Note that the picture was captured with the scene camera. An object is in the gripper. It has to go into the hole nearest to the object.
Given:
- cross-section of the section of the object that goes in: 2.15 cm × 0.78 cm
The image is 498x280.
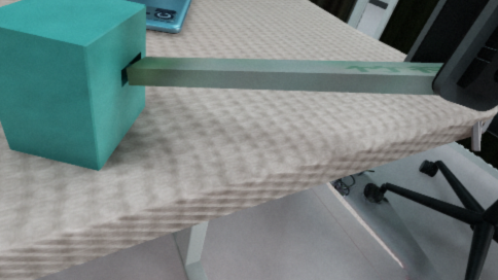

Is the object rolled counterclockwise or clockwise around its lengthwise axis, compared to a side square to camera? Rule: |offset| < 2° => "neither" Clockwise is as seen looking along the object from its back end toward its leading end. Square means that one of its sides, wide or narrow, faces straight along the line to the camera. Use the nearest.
Counterclockwise
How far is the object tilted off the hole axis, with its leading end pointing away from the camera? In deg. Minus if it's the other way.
4
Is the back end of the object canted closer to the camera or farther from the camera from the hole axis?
Closer
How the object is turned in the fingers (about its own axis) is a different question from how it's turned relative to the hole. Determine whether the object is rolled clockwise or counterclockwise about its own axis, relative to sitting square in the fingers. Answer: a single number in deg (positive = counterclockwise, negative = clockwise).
0
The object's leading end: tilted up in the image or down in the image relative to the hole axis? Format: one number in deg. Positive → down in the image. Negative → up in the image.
11
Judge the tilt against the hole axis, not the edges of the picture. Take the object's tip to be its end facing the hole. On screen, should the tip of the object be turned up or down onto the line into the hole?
up
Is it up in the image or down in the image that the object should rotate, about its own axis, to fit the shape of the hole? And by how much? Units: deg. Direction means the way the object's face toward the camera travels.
10° down
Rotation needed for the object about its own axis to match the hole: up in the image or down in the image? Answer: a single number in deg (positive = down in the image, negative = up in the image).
10
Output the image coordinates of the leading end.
(137, 70)
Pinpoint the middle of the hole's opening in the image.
(132, 68)
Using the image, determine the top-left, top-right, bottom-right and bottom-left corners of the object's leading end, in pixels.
(126, 68), (144, 56), (146, 71), (128, 85)
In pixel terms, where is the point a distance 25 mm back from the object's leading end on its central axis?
(189, 71)
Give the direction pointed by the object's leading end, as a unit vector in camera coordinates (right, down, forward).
[-0.99, -0.04, 0.11]
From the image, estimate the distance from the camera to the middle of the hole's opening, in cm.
14.6 cm
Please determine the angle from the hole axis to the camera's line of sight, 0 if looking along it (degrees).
69
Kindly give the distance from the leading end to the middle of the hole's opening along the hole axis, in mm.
3.0
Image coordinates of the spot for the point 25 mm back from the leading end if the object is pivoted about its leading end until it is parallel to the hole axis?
(189, 81)
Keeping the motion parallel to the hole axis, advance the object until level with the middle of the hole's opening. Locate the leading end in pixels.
(131, 68)
